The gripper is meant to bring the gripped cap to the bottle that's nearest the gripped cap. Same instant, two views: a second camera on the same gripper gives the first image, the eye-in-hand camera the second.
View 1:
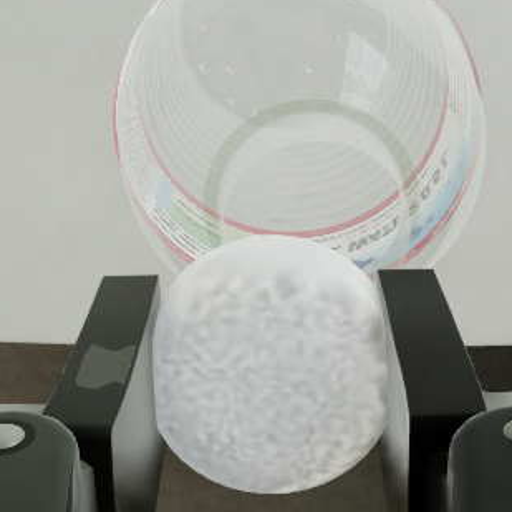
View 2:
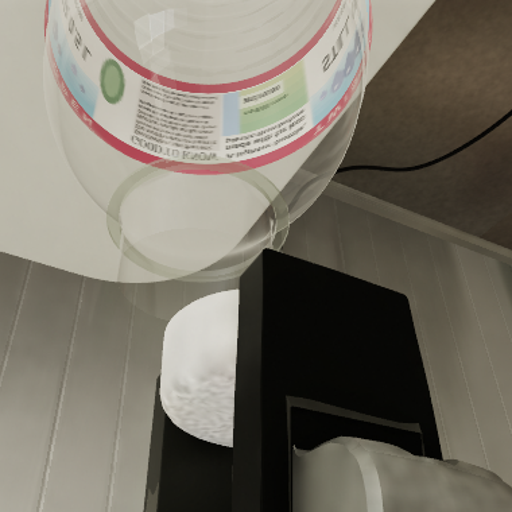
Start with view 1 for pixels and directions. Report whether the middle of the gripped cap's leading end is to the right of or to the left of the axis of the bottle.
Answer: left

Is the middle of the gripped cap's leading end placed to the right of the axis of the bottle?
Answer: no
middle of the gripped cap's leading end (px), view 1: (272, 348)
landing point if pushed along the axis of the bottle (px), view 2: (257, 322)

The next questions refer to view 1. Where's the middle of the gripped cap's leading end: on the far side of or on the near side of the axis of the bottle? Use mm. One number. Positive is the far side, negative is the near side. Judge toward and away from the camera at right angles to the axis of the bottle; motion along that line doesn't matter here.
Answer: 13

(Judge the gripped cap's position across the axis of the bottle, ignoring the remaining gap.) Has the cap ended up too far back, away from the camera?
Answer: Yes
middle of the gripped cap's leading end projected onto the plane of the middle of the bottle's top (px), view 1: (272, 335)

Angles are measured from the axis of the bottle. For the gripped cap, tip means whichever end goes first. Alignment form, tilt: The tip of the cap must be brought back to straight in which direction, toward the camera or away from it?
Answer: The tip must be brought back 2° toward the camera.

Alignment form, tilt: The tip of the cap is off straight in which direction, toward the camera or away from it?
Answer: The tip is off straight by 2° away from the camera.
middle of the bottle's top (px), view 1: (316, 233)
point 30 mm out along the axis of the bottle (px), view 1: (332, 344)
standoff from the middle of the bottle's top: 4 mm

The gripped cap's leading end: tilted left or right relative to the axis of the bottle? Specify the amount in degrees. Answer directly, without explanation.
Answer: right, 1 deg
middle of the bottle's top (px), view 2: (194, 281)
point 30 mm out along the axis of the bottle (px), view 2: (184, 495)
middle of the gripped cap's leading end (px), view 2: (258, 342)
